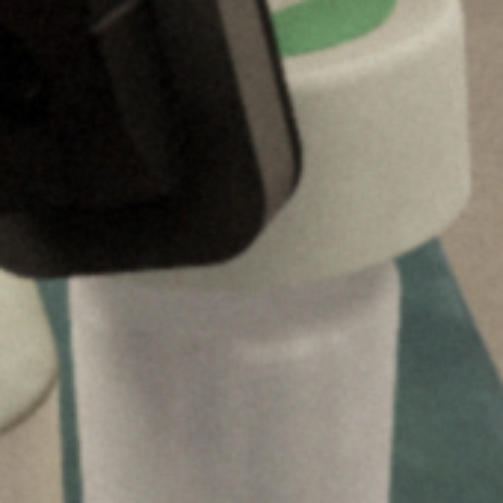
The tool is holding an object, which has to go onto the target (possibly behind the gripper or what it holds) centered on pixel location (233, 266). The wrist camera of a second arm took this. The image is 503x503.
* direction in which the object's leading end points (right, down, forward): [0.09, 0.83, 0.55]
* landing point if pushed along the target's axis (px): [255, 241]

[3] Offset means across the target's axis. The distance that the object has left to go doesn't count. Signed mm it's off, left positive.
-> -1.6 mm
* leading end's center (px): [255, 199]
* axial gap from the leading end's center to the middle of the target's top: 0.35 cm

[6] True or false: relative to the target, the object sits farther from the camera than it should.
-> True

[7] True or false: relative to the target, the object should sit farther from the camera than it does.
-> False

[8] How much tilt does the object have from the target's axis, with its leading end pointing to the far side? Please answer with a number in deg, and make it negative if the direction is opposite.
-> -3

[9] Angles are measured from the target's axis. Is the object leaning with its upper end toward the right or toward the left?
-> Its upper end is leaning toward the left.

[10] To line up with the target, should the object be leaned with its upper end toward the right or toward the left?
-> Its upper end should be leaned toward the right.
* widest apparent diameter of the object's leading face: 427 px
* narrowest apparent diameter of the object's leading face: 165 px
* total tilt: 5°
